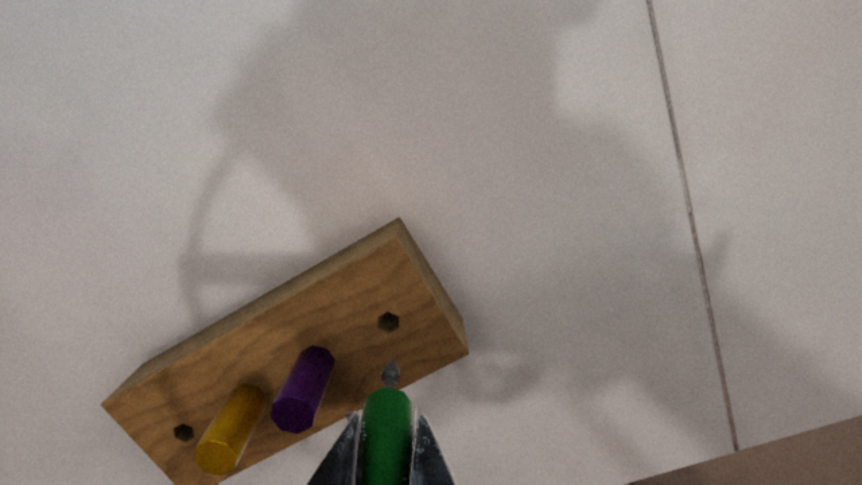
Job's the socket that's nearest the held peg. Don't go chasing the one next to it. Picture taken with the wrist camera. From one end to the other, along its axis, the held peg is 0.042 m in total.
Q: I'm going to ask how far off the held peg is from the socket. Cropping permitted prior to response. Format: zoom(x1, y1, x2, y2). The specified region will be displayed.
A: zoom(300, 300, 470, 470)
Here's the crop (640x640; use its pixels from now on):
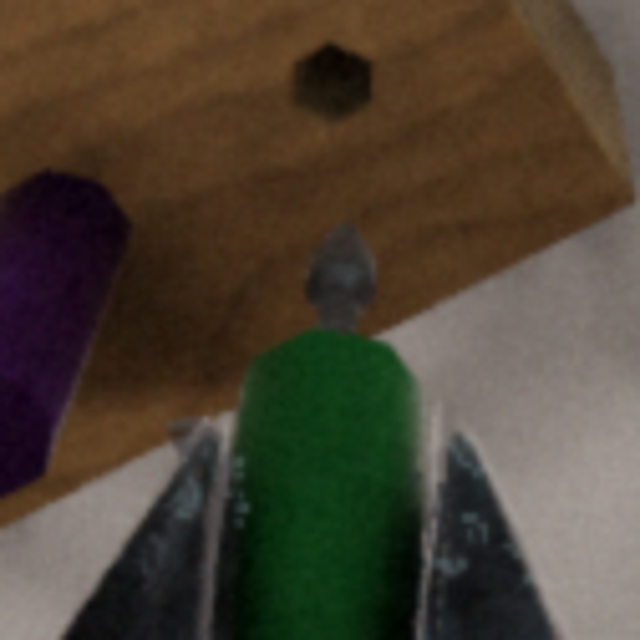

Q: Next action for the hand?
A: Tilt the held peg's rear end 7° to the near side, pivoting on its leading end. Shift the held peg 2 mm left. Then push it straight in.

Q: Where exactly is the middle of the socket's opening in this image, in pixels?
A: (332, 84)

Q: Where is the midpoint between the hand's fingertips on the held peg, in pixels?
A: (321, 537)

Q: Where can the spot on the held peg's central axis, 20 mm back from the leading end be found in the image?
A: (326, 448)

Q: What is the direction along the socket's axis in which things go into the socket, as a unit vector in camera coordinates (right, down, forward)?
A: [-0.02, -0.30, 0.95]

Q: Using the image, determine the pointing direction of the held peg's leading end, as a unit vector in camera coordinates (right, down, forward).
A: [-0.02, -0.42, 0.91]

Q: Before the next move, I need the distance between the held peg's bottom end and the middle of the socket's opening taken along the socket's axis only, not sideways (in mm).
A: 21

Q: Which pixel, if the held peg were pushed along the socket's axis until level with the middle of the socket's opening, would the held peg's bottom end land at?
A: (361, 90)
